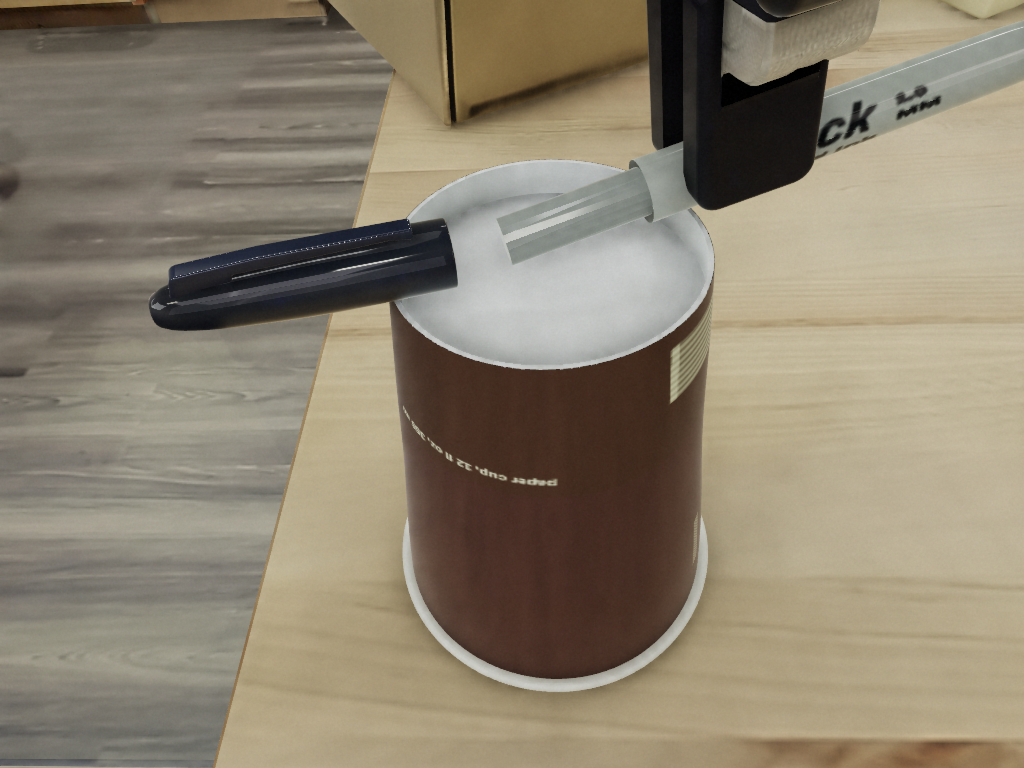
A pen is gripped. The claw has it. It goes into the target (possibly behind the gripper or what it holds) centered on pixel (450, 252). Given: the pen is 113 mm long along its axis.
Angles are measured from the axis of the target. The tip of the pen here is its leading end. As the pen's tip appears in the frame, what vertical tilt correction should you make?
Tip tilted up
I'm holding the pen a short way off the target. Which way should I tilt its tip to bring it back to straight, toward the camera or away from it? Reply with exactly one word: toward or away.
toward
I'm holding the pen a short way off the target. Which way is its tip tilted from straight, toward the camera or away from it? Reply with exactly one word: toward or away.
away
